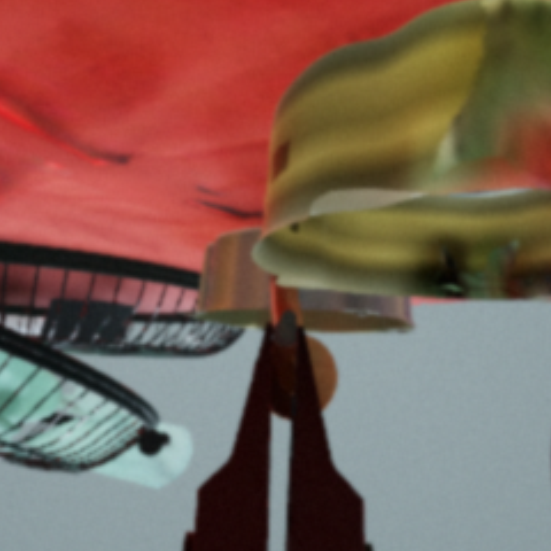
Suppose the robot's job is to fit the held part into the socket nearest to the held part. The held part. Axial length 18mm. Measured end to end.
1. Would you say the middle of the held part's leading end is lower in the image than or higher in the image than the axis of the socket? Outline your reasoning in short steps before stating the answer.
Leading end at (285, 334), socket at (296, 376)
Gap along the axis ≈ 0.7 mm
Pushed straight in, it lands at (285, 335)
Its miss has a component of 40.9 px up in the image
Scale that way ≈ 4.44 px/mm
Offset = 40.9 / 4.44 = 9.2 mm
Answer: higher
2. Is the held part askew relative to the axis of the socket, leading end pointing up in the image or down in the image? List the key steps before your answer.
Leading end at (285, 334)
10 mm back along its center line: (287, 326)
If it were straight, that would be at (288, 331)
The difference has a component of 5.7 px up in the image
At about 4.7 px/mm, that's 5.7 / 4.7 = 1.2 mm
Its rear end leans asin(1.2 / 10) = 7° that way, so its leading end points down in the image
Answer: down
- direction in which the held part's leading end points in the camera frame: [-0.03, 0.40, 0.92]
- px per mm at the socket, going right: 4.3
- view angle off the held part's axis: 11 degrees
